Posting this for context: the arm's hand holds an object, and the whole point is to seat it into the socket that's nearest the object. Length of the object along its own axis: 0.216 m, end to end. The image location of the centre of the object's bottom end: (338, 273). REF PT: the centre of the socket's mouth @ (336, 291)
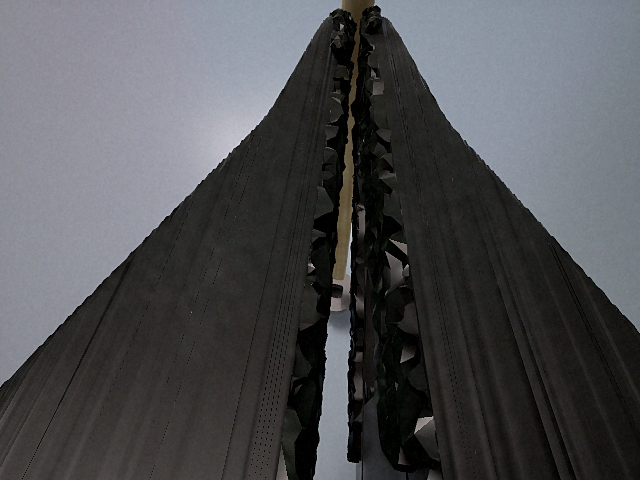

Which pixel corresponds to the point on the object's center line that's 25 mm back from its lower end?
(339, 260)
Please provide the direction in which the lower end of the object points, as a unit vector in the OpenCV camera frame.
[0.02, 0.31, 0.95]
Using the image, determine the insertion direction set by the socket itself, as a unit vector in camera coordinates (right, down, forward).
[0.01, 0.20, 0.98]
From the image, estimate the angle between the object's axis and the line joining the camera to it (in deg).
14
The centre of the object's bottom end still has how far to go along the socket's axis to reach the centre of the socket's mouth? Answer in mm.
Hard to tell when looking along the axis: probably 12 to 41 mm. A look from the side would help.
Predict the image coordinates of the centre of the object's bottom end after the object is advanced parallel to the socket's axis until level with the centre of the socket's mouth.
(337, 281)
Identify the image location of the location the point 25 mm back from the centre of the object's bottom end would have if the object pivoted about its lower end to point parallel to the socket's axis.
(339, 267)
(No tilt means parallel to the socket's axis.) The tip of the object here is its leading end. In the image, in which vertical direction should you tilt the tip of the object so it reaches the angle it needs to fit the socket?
Up
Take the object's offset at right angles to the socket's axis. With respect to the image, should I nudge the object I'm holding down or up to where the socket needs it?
down
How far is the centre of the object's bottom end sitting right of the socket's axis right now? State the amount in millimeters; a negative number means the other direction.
0.7
